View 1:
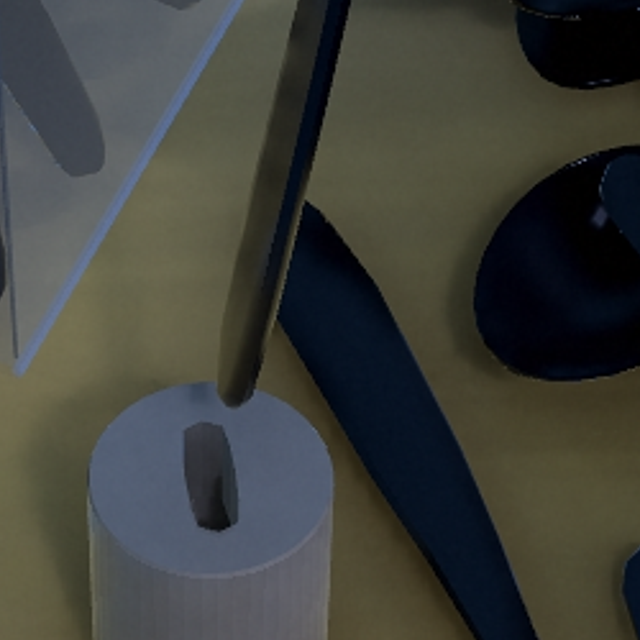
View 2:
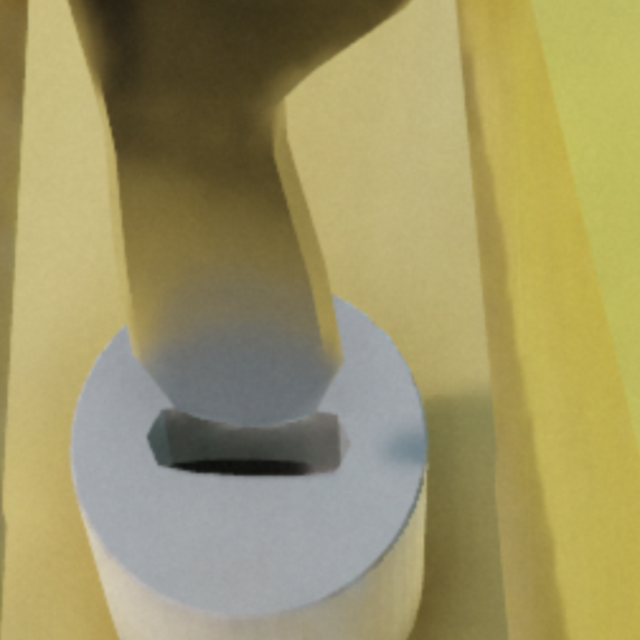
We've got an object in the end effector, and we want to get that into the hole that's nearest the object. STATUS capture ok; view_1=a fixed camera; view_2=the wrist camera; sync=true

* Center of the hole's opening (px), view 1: (210, 475)
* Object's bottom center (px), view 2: (245, 408)
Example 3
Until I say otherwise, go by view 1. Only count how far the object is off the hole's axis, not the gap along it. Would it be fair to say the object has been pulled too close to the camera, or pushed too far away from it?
pushed
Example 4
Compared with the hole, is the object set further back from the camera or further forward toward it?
Further back
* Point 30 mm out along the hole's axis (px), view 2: (231, 301)
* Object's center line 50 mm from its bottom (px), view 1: (308, 53)
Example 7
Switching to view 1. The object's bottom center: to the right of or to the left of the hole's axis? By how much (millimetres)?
Right, 2 mm
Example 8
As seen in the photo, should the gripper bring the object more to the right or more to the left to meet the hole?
It should bring it more to the left.
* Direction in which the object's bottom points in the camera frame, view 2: [-0.02, 0.34, 0.94]
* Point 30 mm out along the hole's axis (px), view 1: (210, 300)
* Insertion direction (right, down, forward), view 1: [0.01, 0.63, 0.78]
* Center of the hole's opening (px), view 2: (248, 440)
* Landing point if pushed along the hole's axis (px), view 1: (228, 470)
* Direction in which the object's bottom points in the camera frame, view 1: [-0.14, 0.66, 0.73]
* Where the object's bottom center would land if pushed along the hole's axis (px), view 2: (252, 467)
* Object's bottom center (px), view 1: (229, 392)
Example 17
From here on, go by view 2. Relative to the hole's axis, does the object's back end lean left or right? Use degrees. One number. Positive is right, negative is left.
1
